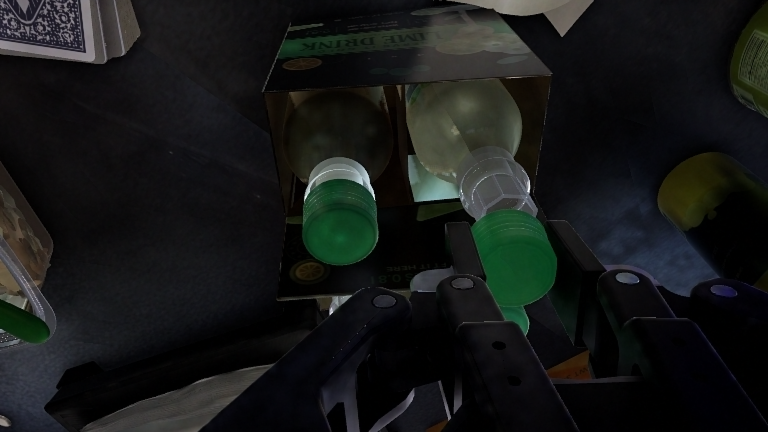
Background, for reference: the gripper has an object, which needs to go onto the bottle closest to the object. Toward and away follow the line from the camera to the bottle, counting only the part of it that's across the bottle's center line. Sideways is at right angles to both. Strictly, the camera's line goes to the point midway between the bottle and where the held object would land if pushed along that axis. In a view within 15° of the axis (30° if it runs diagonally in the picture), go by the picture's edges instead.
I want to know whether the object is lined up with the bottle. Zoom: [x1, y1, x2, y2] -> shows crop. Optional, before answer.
[410, 160, 580, 330]
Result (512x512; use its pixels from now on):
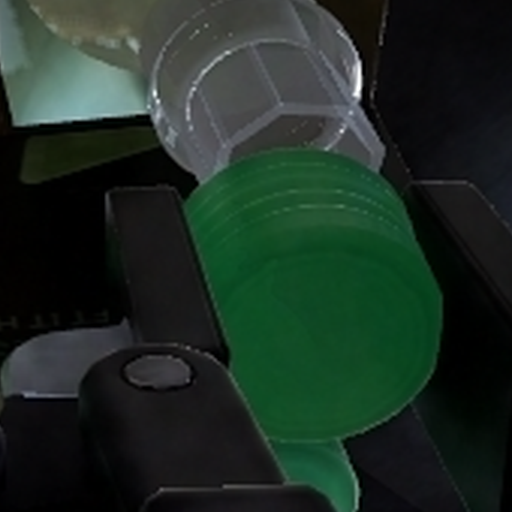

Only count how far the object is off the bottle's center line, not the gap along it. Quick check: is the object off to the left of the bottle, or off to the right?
It's off to the left.

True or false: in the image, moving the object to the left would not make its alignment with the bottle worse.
False

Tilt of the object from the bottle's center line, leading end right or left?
Right

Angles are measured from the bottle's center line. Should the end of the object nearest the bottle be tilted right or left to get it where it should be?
left

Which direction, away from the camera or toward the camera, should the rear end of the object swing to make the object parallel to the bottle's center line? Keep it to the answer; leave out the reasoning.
Away

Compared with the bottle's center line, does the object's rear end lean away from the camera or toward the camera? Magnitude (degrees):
8° toward

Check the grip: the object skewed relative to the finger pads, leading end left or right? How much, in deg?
1° right

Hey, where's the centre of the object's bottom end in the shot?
x=284, y=247

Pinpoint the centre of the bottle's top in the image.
x=295, y=176

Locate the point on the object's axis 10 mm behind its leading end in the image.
x=301, y=299

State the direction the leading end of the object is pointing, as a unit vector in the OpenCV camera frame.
[0.02, -0.48, 0.88]

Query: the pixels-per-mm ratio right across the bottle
9.2

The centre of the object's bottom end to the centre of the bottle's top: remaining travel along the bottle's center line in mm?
13 mm

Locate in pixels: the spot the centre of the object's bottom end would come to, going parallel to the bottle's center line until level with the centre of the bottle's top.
x=254, y=179

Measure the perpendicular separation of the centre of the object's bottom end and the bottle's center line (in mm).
5
